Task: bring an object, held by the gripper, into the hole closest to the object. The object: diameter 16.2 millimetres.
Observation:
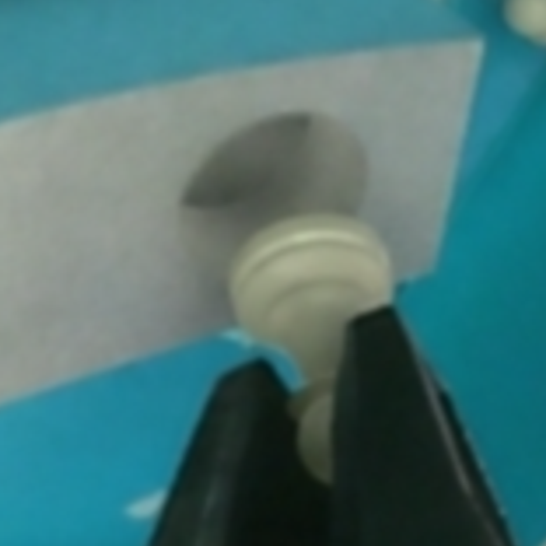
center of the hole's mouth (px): (276, 202)
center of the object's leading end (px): (308, 269)
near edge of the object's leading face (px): (275, 220)
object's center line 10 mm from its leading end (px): (324, 346)
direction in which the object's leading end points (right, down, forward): [-0.22, -0.84, 0.50]
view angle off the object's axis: 48 deg
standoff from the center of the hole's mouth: 6 mm
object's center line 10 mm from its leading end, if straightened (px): (352, 334)
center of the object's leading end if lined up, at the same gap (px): (299, 233)
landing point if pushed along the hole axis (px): (286, 237)
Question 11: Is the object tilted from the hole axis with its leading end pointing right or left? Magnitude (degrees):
17 deg right
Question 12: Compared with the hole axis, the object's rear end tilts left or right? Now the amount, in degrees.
17 deg left
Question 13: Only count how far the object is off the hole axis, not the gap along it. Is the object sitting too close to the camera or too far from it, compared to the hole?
Too far
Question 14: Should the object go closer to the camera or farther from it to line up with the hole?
Closer
